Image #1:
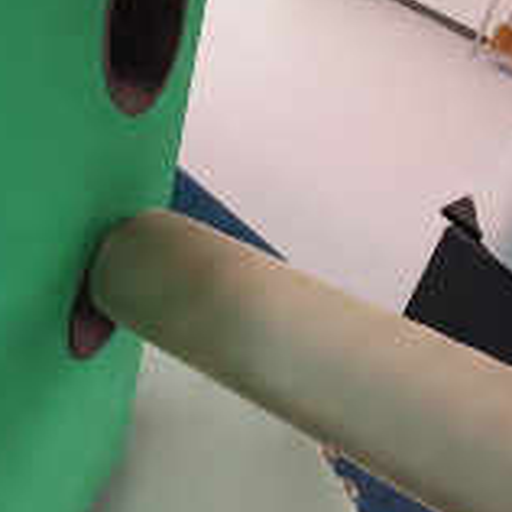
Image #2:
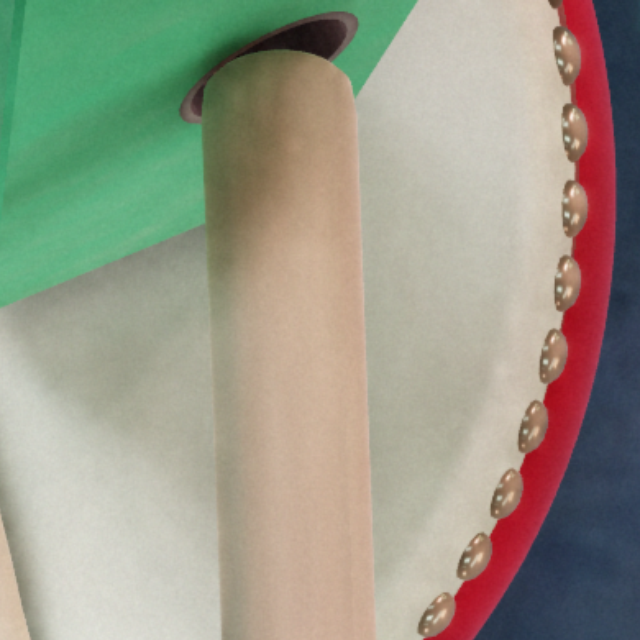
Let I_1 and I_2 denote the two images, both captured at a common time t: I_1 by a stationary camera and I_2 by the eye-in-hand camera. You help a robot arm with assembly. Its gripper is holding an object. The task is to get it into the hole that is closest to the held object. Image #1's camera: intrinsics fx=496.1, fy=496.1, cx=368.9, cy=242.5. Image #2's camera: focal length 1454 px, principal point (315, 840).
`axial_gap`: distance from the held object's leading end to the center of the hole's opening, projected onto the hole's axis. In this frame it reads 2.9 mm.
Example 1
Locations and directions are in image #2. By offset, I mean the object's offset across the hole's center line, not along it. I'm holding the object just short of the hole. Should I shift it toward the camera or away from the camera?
I should shift it away from the camera.
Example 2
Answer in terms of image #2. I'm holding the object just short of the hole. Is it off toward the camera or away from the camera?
It's off toward the camera.
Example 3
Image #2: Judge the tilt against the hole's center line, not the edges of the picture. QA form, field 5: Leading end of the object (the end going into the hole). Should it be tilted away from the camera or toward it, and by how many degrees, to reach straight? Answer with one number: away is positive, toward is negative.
-13°
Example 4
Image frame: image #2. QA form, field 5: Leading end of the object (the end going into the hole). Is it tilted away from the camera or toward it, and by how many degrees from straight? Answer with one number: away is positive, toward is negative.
13°
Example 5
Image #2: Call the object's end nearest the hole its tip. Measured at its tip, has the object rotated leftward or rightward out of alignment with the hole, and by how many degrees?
Rightward, 21°
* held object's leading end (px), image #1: (132, 257)
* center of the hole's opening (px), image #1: (112, 286)
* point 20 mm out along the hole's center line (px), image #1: (246, 325)
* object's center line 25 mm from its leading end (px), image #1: (281, 335)
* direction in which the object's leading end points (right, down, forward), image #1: [-0.87, -0.37, 0.32]
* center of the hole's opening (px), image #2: (268, 70)
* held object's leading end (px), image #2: (277, 75)
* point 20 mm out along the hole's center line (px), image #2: (344, 243)
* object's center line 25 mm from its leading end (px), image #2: (286, 310)
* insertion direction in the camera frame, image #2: [-0.42, -0.89, -0.17]
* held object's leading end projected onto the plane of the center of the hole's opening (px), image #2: (265, 48)
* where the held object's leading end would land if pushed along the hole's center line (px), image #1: (110, 251)
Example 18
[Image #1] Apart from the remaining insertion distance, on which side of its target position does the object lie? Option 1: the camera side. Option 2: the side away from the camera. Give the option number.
1
